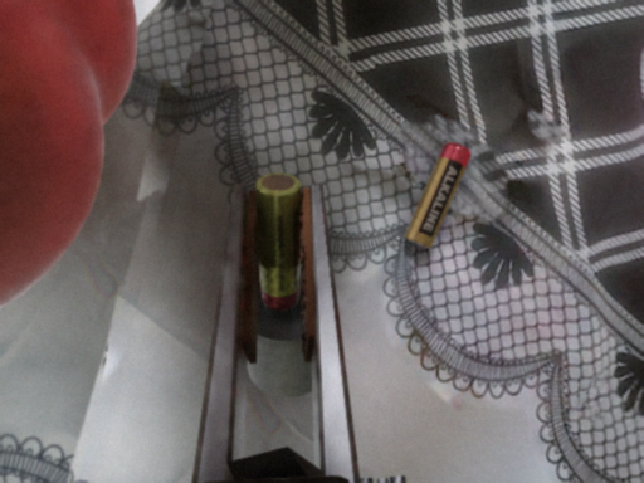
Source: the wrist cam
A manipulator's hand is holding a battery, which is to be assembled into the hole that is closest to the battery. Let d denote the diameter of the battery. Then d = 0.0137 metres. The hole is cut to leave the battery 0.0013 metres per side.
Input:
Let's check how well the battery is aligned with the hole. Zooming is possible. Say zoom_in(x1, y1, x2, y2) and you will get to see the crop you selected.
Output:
zoom_in(200, 170, 400, 370)
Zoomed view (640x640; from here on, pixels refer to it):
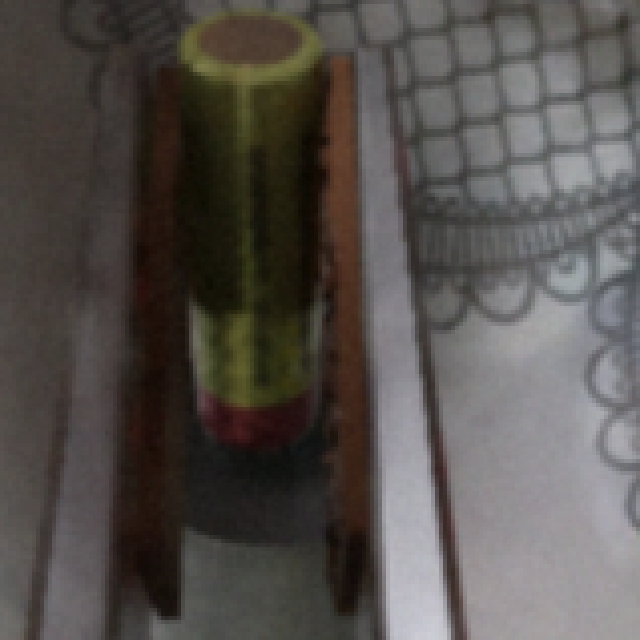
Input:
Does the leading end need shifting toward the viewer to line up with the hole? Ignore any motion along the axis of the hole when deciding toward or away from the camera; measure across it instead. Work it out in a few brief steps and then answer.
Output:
Leading end at [258, 424], hole at [276, 432]
Gap along the axis ≈ 2.6 mm
Pushed straight in, it lands at [259, 439]
Its miss has a component of 6.2 px toward the viewer
Scale that way ≈ 6.23 px/mm
Offset = 6.2 / 6.23 = 1.0 mm
So: no
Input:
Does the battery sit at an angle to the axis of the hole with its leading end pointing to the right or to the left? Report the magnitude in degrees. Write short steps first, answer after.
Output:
Leading end at [258, 424]
50 mm back along its center line: [250, 41]
If it were straight, that would be at [237, 48]
The difference has a component of 13.1 px to the right
At about 10.7 px/mm, that's 13.1 / 10.7 = 1.2 mm
Its rear end leans asin(1.2 / 50) = 1° that way, so its leading end points to the left
So: left, 1°
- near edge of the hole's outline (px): [279, 485]
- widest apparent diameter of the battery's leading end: 104 px
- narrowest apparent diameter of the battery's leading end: 73 px
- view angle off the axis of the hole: 44°
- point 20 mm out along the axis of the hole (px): [271, 303]
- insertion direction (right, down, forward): [-0.02, 0.79, 0.61]
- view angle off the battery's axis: 46°
